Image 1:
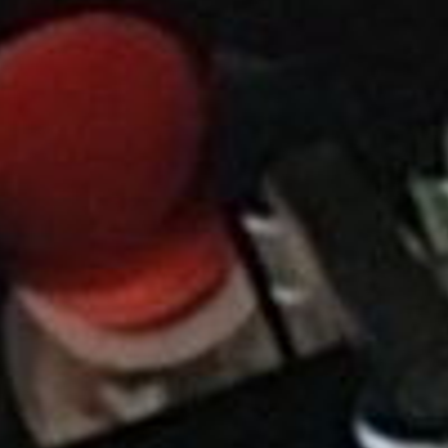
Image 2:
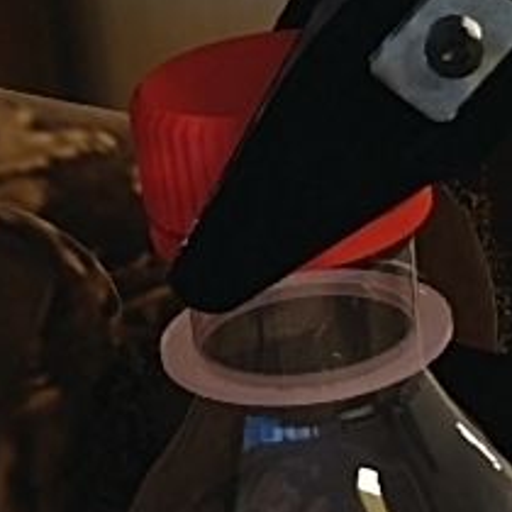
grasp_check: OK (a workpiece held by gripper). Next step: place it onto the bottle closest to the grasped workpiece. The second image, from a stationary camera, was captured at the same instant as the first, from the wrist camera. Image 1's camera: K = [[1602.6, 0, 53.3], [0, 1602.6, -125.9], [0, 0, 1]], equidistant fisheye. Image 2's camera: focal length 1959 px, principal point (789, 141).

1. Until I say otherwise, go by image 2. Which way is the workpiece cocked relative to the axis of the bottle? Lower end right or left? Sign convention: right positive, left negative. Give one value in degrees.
3
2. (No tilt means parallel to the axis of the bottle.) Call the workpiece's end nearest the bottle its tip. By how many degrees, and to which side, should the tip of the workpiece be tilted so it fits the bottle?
3° to the left
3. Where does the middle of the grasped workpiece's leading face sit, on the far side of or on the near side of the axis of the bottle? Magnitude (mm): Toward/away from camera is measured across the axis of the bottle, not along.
far side, 0.5 mm
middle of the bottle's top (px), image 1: (140, 233)
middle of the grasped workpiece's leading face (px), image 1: (118, 195)
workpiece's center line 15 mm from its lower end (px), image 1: (82, 143)
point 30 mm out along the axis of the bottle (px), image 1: (79, 149)
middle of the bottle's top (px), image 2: (307, 325)
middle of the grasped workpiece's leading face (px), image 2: (294, 216)
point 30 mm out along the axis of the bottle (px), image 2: (282, 76)
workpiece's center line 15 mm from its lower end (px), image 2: (273, 91)
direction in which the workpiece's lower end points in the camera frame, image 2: [0.06, 0.92, 0.38]
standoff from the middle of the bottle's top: 13.3 mm
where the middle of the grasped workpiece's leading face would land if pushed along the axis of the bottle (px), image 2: (305, 323)
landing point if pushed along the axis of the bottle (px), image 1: (143, 229)
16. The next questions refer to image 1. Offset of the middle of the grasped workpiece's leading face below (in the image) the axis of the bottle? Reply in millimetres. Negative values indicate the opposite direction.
-0.5
